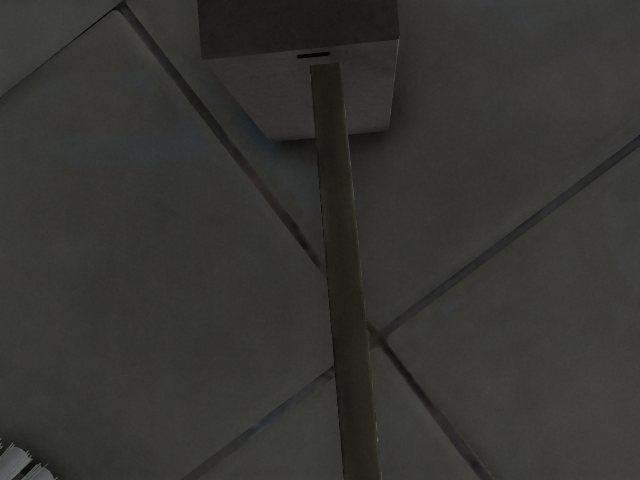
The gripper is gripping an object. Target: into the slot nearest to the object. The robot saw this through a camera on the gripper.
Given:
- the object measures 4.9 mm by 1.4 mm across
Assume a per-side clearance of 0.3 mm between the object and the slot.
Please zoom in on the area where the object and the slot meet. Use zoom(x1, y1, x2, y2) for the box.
zoom(170, 0, 460, 290)
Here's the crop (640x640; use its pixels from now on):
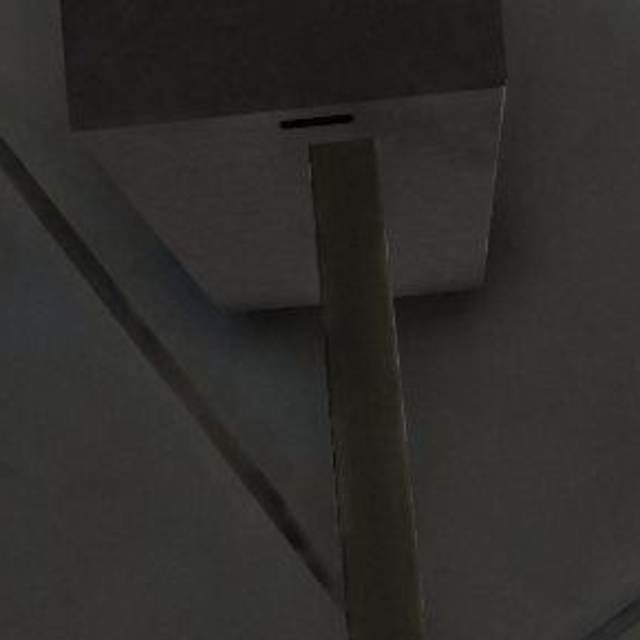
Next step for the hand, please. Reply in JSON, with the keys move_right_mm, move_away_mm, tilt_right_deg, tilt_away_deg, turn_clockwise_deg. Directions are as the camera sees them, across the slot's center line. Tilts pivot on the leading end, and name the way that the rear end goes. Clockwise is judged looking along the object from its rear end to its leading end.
{"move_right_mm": -1.7, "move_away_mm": 4.2, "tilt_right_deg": 0, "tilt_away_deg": 14, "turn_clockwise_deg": 0}
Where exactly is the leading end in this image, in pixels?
(342, 145)
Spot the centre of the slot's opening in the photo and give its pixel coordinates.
(316, 121)
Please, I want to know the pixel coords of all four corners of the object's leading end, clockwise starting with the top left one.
(307, 145), (376, 136), (377, 146), (309, 154)
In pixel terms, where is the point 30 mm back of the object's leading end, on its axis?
(380, 554)
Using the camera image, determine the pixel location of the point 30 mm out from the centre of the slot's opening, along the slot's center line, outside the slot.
(349, 528)
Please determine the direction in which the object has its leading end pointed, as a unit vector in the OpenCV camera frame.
[-0.08, -0.95, 0.29]
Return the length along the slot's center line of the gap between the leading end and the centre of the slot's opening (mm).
3.3 mm
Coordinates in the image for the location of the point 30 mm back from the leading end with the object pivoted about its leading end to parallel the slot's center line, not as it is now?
(377, 570)
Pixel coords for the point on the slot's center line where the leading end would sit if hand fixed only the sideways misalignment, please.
(319, 165)
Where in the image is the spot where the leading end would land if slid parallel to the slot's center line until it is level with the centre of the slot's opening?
(338, 100)
